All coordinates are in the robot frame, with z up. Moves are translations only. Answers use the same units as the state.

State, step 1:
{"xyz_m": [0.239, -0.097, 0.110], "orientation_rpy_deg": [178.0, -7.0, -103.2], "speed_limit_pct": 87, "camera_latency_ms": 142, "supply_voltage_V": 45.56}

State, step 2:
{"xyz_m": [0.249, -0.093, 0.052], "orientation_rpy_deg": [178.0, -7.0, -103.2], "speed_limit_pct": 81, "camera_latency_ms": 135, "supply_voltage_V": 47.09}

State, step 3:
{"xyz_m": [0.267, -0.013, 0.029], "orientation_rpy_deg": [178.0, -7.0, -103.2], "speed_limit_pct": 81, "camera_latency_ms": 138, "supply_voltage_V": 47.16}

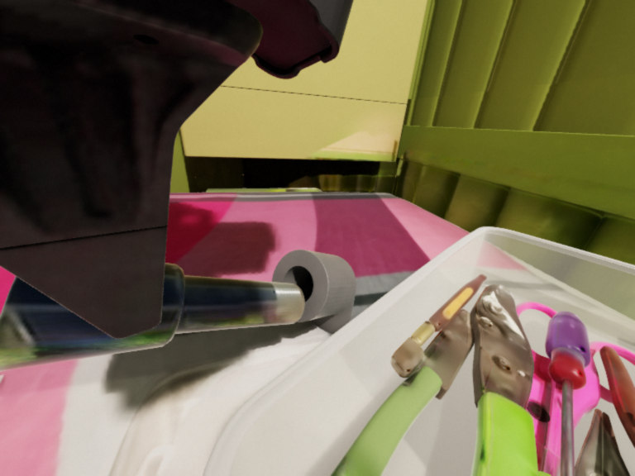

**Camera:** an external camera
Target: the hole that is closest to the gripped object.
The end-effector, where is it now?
[0.267, -0.013, 0.029]
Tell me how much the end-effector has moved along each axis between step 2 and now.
[0.018, 0.080, -0.023]
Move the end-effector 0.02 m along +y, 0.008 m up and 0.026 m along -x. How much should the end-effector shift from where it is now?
[-0.026, 0.020, 0.008]
